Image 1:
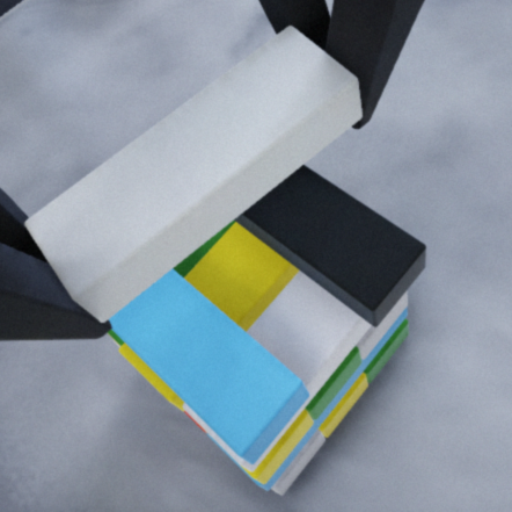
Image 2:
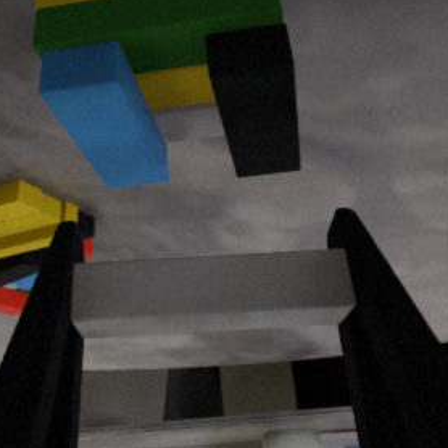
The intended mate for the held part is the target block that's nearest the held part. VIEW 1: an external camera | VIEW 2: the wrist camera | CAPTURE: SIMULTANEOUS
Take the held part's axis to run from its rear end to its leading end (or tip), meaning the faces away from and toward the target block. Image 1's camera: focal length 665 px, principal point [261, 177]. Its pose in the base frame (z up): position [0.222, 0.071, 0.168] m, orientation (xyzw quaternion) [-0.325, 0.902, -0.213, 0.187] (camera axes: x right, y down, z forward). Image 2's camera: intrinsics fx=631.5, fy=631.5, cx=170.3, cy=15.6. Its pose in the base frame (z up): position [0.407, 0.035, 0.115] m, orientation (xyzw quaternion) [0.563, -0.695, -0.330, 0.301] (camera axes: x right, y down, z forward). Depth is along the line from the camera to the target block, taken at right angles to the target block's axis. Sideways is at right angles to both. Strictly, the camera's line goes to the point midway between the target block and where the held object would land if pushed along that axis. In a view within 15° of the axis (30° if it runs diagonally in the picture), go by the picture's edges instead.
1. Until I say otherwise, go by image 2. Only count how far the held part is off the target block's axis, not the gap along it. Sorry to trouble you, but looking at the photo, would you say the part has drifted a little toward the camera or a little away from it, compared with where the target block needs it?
away

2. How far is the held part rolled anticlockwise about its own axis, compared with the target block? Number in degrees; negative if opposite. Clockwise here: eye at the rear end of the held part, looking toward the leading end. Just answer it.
-9
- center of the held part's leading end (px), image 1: [209, 184]
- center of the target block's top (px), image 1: [234, 272]
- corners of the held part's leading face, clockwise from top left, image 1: [53, 250], [300, 64], [364, 117], [103, 325]
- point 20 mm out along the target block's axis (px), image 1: [208, 229]
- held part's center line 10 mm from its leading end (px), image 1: [191, 149]
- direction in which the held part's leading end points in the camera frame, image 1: [0.20, 0.51, 0.84]
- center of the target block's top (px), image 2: [180, 89]
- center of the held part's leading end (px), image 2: [208, 267]
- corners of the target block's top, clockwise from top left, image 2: [134, 75], [213, 64], [223, 101], [150, 111]
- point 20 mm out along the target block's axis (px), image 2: [185, 172]
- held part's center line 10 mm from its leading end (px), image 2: [212, 322]
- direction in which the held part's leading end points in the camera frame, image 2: [-0.05, -0.80, 0.60]
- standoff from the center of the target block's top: 38 mm
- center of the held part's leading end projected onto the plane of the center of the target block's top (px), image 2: [194, 97]
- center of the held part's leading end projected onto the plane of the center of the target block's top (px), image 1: [258, 276]
